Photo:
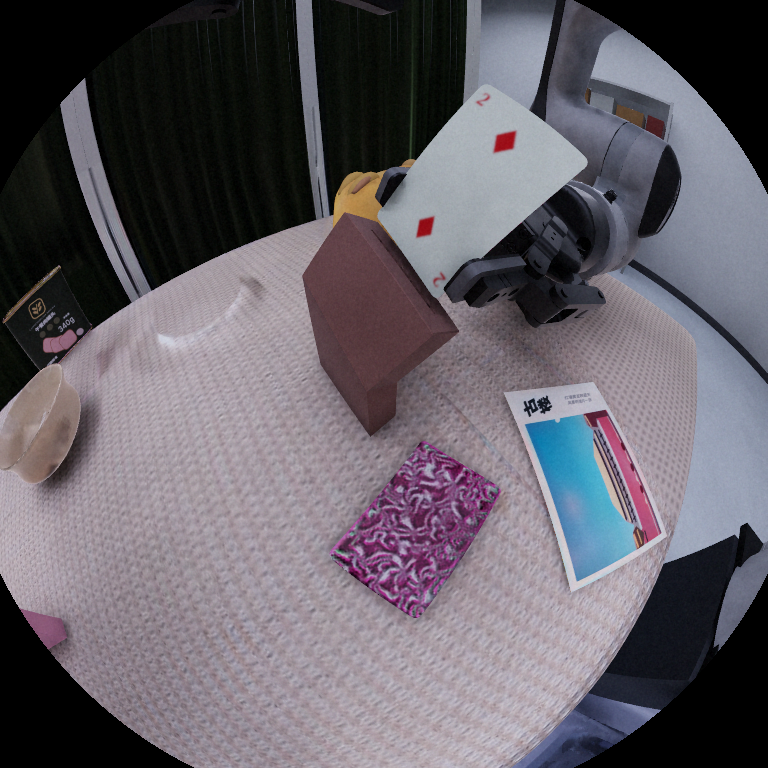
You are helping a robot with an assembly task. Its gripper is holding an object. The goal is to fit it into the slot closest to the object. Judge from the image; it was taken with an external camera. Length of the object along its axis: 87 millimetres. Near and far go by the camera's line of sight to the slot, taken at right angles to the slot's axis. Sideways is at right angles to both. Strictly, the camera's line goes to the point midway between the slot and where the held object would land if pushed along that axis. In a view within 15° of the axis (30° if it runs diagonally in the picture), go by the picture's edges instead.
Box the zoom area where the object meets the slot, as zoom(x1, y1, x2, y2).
zoom(260, 60, 540, 340)
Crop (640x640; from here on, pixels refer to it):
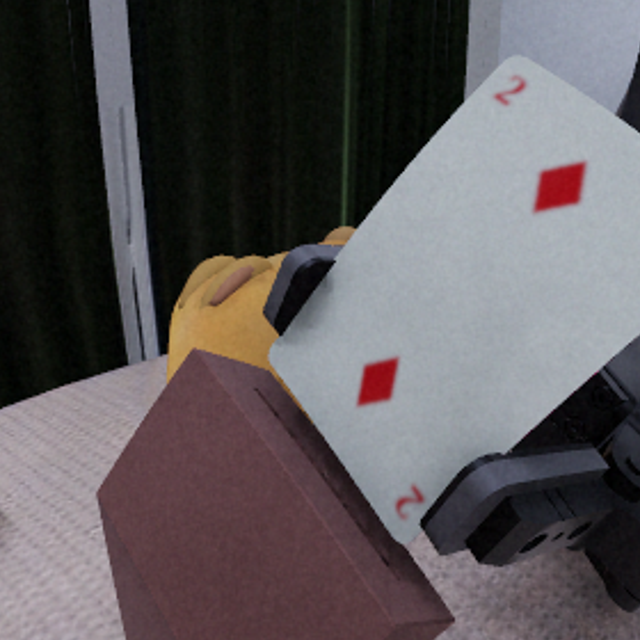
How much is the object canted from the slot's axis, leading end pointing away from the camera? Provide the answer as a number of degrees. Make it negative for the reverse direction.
8
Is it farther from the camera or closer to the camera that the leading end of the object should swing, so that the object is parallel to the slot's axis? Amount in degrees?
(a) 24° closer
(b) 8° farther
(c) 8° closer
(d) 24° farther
c
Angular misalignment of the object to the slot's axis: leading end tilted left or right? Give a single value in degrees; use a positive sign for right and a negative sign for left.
2
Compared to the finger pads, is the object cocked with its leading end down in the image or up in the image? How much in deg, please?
0°
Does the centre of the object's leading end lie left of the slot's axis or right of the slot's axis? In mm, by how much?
3.3 mm left
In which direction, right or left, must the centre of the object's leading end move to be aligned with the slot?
Right
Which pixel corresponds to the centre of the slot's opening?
(321, 473)
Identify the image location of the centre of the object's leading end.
(328, 442)
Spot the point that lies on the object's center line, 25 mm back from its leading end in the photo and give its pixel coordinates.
(403, 356)
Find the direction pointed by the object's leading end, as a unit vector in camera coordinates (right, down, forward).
[-0.53, 0.43, 0.74]
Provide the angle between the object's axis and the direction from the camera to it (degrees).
63
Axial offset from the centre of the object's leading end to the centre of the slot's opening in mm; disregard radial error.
6.4 mm
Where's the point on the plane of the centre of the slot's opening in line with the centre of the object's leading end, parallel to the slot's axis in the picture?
(309, 463)
